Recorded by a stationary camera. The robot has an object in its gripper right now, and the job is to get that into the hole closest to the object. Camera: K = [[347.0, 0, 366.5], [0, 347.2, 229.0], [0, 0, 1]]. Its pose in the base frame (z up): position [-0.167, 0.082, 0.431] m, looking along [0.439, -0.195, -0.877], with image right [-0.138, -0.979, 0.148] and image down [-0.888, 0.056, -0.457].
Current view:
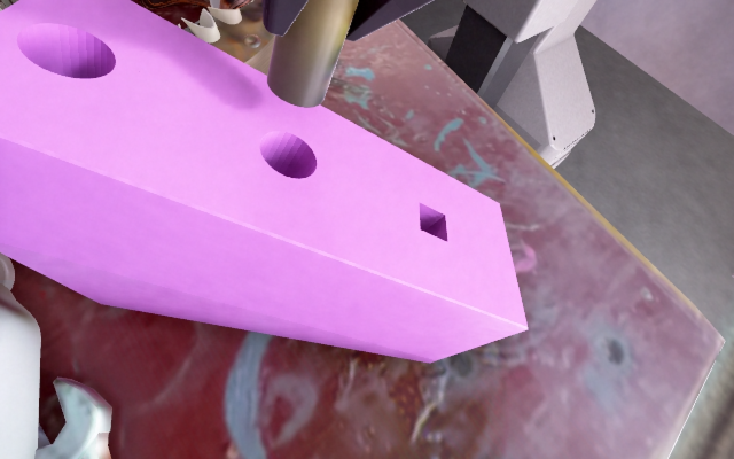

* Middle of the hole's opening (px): (289,154)
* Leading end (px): (296,88)
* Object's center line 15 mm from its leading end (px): (314,22)
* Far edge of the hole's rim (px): (298,136)
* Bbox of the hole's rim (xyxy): [259, 131, 316, 178]
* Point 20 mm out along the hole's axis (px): (325,91)
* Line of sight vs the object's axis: 58°
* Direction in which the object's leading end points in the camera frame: [-0.39, 0.56, 0.73]
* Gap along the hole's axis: 12.0 mm
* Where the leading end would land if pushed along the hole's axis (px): (278,125)
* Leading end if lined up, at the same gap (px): (309,119)

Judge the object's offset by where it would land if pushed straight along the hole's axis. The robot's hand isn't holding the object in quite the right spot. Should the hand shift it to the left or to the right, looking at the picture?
It should shift it to the right.

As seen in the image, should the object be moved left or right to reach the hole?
Right

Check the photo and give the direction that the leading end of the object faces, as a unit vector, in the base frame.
[-0.13, 0.27, -0.96]

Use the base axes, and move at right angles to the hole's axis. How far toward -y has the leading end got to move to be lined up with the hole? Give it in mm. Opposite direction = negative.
+2.5

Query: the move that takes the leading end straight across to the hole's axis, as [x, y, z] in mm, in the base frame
[-8.7, -2.5, -0.6]

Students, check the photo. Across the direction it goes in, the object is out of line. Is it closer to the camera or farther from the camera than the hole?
Farther

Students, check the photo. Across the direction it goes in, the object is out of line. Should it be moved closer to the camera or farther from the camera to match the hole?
Closer

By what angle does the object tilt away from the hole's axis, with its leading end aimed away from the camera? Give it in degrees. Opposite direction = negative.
-1

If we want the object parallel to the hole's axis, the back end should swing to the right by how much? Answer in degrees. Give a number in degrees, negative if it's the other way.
+9

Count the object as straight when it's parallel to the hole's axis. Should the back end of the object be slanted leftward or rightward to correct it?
It should be slanted rightward.

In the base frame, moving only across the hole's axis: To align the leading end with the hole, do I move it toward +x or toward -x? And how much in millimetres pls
-x, 8.7 mm
